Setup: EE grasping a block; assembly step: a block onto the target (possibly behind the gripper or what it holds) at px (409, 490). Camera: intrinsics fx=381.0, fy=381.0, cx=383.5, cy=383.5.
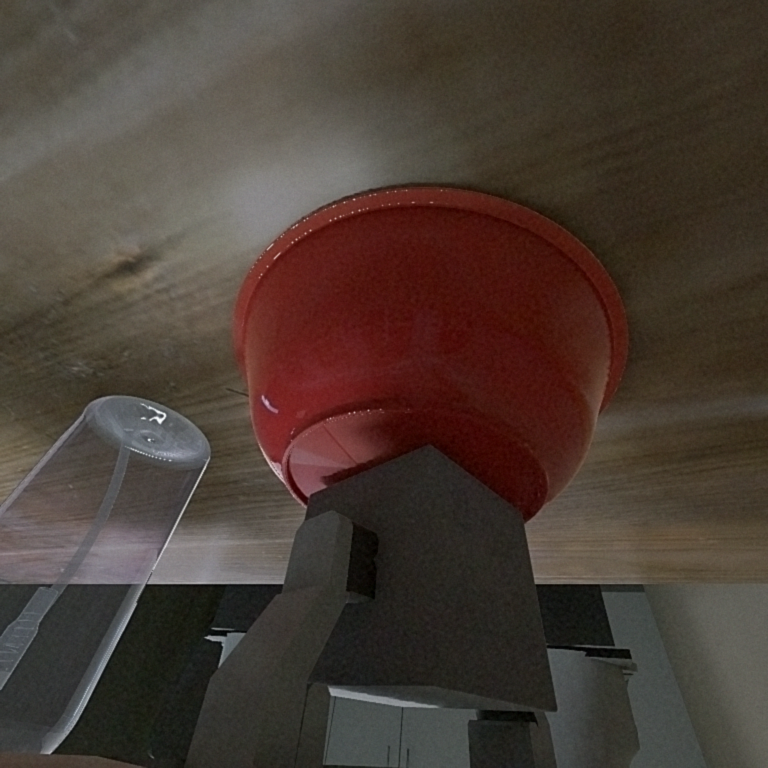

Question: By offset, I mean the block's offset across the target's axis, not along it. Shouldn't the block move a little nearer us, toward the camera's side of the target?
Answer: Yes

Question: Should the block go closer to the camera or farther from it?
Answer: Closer

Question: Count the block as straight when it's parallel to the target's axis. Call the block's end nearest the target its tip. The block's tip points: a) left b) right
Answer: a

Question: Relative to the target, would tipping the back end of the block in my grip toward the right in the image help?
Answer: No
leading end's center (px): (415, 502)
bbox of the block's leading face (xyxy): [308, 442, 522, 542]
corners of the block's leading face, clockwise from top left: (308, 493), (429, 442), (522, 512), (405, 542)
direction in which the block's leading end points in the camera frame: [0.07, -0.73, 0.68]
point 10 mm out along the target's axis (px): (407, 518)
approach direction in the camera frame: [0.12, -0.71, 0.69]
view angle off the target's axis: 61.4 degrees
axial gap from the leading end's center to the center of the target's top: 3 mm
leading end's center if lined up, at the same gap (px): (408, 497)
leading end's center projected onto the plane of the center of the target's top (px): (415, 496)
